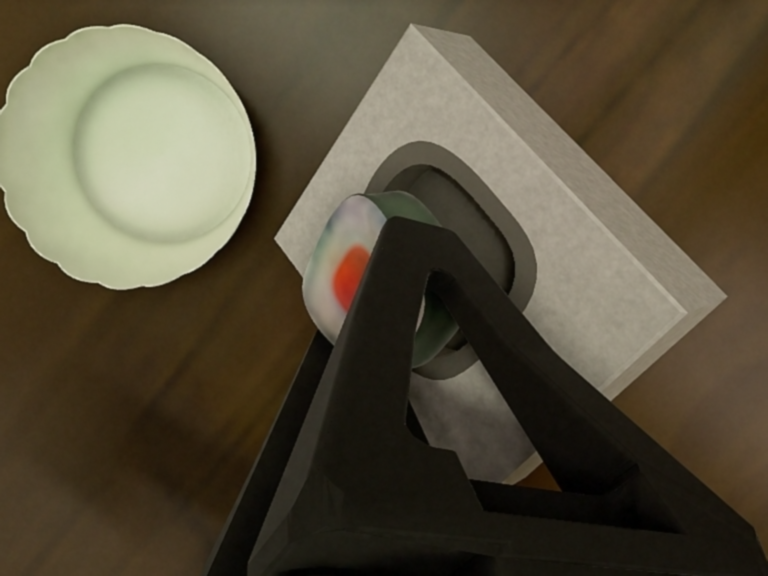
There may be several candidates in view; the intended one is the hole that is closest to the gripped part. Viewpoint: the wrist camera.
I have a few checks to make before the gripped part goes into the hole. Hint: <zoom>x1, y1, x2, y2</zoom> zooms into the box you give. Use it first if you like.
<zoom>270, 120, 640, 490</zoom>
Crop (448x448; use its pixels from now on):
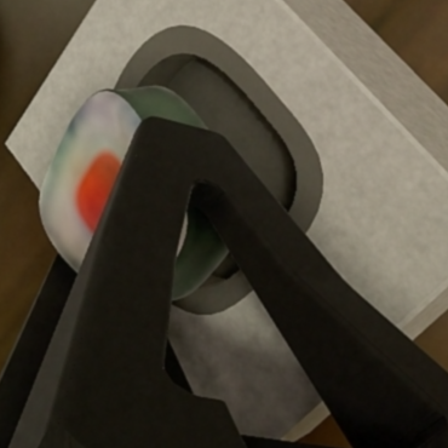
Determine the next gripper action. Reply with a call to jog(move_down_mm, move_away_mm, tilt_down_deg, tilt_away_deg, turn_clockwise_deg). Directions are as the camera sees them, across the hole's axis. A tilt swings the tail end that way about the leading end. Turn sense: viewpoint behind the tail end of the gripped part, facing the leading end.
jog(-2.8, -3.0, 1, -9, 0)
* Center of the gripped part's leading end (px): [167, 194]
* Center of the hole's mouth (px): [191, 173]
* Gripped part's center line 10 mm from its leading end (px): [124, 201]
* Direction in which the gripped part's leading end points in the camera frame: [0.75, -0.12, 0.65]
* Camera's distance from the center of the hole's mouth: 17.2 cm
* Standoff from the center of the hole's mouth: 3.8 mm
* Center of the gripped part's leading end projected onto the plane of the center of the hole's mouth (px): [180, 191]
